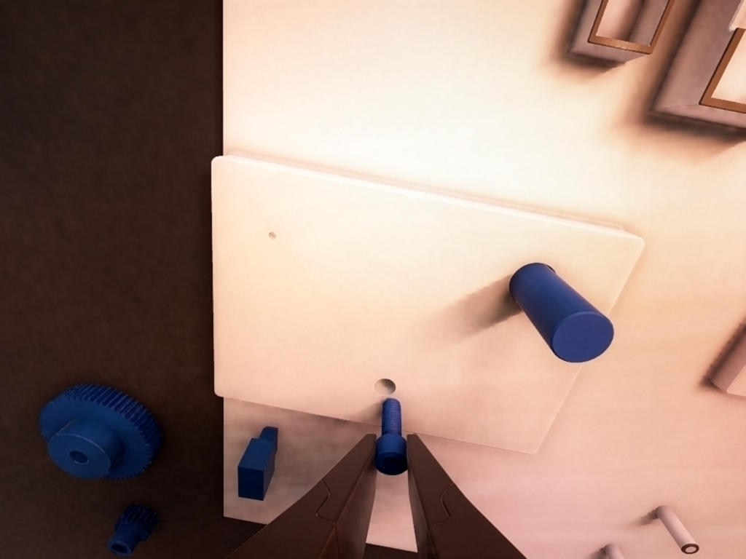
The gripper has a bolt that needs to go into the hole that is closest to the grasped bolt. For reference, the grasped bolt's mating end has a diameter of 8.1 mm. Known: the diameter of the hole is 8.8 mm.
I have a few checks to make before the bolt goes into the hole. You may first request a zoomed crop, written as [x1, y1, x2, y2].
[330, 330, 440, 440]
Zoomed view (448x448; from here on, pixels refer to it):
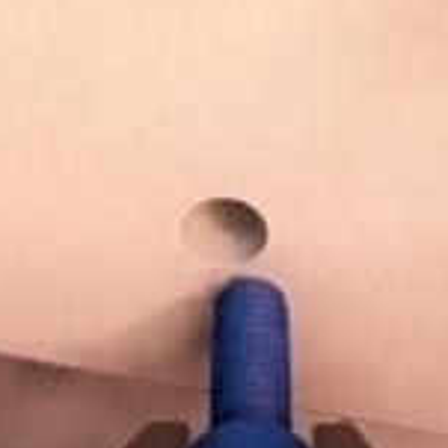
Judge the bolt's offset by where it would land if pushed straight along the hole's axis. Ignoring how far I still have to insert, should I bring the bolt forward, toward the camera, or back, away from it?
I should bring it forward.
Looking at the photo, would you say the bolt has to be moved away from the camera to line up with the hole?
No
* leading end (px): (250, 306)
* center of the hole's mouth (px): (223, 233)
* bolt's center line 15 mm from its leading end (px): (250, 420)
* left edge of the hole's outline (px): (181, 231)
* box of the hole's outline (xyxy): [182, 200, 265, 266]
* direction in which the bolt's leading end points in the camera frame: [0.05, -0.40, 0.91]
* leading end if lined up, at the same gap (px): (223, 242)
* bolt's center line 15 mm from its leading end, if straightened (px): (248, 418)
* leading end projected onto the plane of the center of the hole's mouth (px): (251, 297)
